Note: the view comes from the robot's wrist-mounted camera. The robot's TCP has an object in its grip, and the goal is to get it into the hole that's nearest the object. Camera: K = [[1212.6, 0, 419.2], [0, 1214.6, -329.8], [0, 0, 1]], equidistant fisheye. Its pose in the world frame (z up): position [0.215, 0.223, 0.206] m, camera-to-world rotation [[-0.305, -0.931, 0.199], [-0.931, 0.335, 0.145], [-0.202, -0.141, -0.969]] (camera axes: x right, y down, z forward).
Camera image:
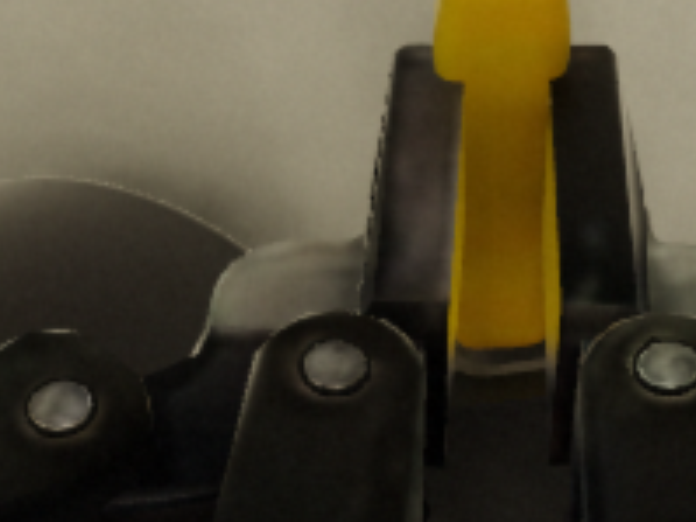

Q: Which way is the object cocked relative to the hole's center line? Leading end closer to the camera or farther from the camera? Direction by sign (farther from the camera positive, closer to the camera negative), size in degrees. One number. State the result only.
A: 7
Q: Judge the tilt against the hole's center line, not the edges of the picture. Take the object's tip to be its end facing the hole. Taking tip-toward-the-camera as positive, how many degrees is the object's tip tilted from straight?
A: -7 degrees
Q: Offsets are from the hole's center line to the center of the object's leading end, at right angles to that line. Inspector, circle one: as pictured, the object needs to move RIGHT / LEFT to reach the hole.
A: Right
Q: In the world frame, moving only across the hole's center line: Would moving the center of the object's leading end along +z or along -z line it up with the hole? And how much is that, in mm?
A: -z, 2 mm
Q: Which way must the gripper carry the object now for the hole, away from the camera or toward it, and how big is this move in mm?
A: Away from the camera, 1 mm.
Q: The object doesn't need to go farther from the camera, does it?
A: Yes, it does.
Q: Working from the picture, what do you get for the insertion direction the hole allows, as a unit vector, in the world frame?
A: [-0.90, 0.09, -0.42]
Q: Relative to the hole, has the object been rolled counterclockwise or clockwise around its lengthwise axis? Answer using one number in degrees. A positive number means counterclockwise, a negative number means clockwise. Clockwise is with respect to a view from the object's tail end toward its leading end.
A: 4
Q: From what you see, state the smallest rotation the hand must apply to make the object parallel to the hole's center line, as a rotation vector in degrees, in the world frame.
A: [-6, 3, 13]
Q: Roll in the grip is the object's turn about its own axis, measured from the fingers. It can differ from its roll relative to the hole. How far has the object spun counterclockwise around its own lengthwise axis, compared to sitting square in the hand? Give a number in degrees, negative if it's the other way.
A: 2
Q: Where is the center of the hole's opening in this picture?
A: (522, 316)
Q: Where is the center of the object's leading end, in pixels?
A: (498, 322)
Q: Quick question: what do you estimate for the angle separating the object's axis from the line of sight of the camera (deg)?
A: 40 degrees
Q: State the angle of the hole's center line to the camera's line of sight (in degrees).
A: 45 degrees
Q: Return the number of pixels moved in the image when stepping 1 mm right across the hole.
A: 8.5
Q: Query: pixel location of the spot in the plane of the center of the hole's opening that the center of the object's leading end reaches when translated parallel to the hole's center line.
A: (501, 331)
